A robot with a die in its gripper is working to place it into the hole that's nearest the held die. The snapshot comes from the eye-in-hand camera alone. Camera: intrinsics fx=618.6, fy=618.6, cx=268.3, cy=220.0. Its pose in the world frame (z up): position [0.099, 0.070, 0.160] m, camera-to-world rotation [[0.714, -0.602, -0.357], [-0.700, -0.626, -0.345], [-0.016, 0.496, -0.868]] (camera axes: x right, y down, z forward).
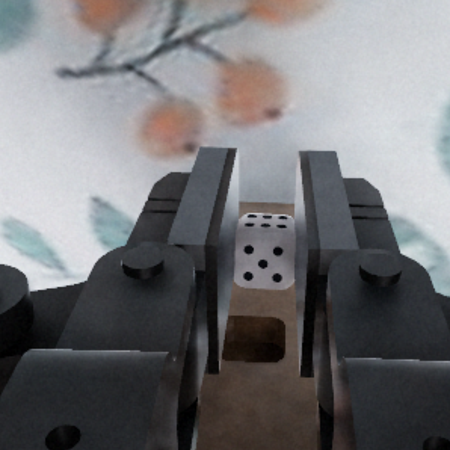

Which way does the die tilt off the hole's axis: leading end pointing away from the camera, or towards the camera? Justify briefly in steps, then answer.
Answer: If it were straight, the die would be seen about 55° from end-on
It's seen about 64° from end-on
Its rear end leans 64 - 55 = 9° away from the camera, so its leading end points towards the camera
Final answer: Towards
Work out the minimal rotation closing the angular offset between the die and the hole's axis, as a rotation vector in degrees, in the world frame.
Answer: [6, -6, 0]
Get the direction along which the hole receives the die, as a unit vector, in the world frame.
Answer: [-0.72, -0.69, 0.00]
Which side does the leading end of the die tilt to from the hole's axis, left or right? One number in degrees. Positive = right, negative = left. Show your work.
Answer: Leading end at (264, 279)
10 mm back along its center line: (266, 231)
If it were straight, that would be at (266, 235)
The difference has a component of 0.0 px right
At about 5.3 px/mm, that's 0.0 / 5.3 = 0.0 mm
Its rear end leans asin(0.0 / 10) = 0° that way
Final answer: 0
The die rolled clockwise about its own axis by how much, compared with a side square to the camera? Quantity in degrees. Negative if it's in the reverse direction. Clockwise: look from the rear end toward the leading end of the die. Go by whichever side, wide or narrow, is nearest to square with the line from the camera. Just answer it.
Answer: 4
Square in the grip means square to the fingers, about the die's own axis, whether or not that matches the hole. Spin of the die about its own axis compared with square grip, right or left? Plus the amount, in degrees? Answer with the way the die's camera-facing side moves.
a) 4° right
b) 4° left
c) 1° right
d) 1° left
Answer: b
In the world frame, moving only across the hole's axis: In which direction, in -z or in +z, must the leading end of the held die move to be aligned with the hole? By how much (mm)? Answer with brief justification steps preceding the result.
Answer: Move right ≈ -2.5 mm, along [0.69, -0.72, -0.02]
Move away from the camera ≈ -0.1 mm, along [-0.01, 0.01, -1.00]
z: -2.5 × -0.02 + -0.1 × -1.0 = 0.2 mm
Final answer: +z, 0.2 mm
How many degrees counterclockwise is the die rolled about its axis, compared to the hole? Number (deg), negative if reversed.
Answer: -3
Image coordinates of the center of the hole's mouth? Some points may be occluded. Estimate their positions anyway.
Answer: (250, 337)
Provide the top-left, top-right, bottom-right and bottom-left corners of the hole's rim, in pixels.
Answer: (219, 314), (285, 317), (285, 363), (212, 360)
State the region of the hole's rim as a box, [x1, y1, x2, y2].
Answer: [212, 314, 285, 363]
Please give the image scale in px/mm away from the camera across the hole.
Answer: 3.2
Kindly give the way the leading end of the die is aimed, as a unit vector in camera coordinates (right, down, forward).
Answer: [-0.03, 0.93, 0.36]
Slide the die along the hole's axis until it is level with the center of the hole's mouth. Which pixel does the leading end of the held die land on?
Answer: (263, 337)
